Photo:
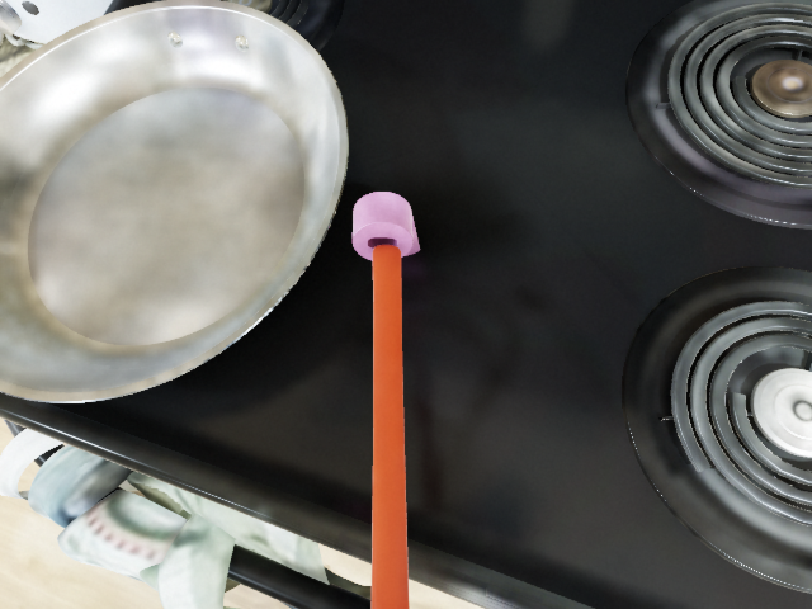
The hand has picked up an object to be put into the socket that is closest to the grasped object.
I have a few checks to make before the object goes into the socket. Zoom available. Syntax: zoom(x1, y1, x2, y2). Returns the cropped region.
zoom(320, 200, 450, 330)
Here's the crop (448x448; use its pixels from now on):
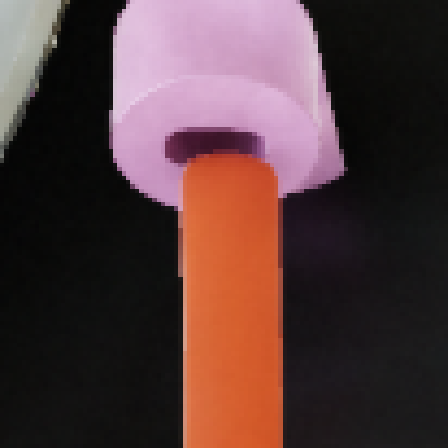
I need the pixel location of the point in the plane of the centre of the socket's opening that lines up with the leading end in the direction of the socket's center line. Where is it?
(229, 148)
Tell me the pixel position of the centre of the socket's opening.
(216, 148)
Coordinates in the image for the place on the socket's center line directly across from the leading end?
(216, 161)
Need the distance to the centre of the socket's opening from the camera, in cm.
27.0 cm
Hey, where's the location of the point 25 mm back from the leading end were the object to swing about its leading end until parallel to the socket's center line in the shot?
(231, 282)
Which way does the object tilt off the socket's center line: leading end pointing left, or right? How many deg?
0.3° right
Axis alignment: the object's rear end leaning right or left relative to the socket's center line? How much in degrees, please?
0.3° left
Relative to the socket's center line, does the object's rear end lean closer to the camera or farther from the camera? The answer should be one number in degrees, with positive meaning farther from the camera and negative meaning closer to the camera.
-4.6
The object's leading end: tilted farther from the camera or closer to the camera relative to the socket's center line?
Farther
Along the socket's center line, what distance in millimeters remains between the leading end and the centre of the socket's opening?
3 mm
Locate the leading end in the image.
(229, 161)
